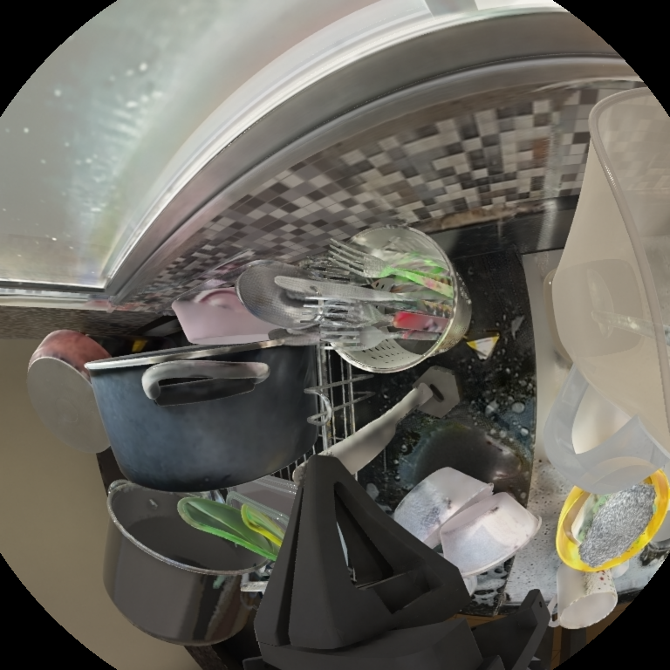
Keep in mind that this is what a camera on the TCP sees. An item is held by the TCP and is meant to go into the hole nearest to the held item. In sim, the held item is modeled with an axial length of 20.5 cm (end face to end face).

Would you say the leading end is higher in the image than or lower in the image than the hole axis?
higher
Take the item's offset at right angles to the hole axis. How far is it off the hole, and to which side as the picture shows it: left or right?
5.8 mm to the left
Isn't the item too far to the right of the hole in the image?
No
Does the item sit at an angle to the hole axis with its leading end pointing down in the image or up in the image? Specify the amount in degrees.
3 deg up
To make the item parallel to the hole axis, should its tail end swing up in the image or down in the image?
up
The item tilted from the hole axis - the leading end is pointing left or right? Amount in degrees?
2 deg left
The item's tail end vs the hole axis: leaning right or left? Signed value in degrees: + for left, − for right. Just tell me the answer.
-2
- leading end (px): (428, 387)
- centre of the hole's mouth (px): (435, 393)
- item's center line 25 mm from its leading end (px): (422, 393)
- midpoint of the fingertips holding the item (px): (320, 458)
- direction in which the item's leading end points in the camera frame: [0.53, -0.03, 0.85]
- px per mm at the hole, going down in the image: 0.9
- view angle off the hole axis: 17 deg
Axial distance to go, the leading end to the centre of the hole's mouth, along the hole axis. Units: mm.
Can't tell exactly from this far: about 0 to 23 mm. A closer look would help.
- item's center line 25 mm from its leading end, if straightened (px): (421, 392)
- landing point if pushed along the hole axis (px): (430, 386)
